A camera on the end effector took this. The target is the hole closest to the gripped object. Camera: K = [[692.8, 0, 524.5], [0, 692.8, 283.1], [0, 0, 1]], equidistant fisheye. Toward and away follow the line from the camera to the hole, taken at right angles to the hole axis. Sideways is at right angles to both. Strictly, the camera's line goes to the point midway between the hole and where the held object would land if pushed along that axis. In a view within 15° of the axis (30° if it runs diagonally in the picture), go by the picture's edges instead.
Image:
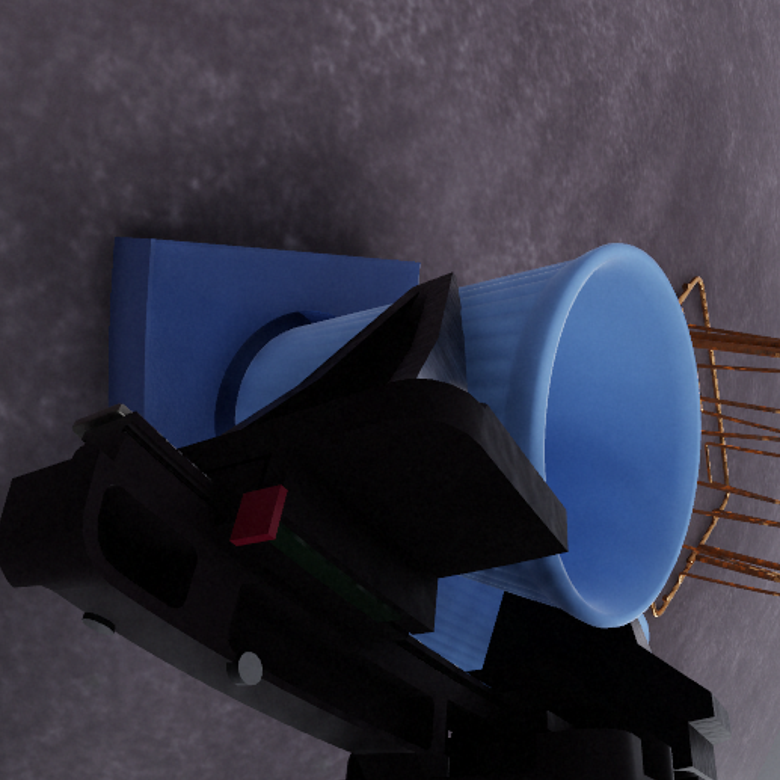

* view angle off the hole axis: 36°
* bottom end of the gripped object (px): (309, 418)
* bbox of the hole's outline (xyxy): [214, 310, 383, 510]

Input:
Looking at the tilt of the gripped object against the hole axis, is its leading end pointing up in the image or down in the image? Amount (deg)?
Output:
down, 10°

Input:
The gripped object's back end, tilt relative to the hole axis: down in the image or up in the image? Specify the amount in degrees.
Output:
up, 10°
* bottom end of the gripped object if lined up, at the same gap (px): (316, 417)
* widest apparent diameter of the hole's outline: 204 px
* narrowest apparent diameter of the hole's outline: 164 px

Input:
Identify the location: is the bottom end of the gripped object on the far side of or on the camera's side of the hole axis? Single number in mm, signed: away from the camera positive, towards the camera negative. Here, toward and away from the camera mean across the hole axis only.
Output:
-2.5

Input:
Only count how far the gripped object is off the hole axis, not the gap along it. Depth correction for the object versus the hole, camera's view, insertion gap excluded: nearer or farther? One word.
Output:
farther
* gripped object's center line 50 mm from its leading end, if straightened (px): (425, 461)
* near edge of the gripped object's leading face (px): (236, 389)
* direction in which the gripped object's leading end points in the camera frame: [-0.84, 0.08, 0.54]

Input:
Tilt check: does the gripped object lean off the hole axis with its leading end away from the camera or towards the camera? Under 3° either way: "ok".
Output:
ok
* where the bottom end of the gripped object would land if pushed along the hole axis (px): (298, 414)
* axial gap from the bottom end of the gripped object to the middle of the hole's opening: 6.1 mm
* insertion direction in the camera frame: [-0.78, -0.07, 0.62]
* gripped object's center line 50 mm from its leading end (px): (437, 428)
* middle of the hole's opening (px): (305, 413)
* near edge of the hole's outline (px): (222, 379)
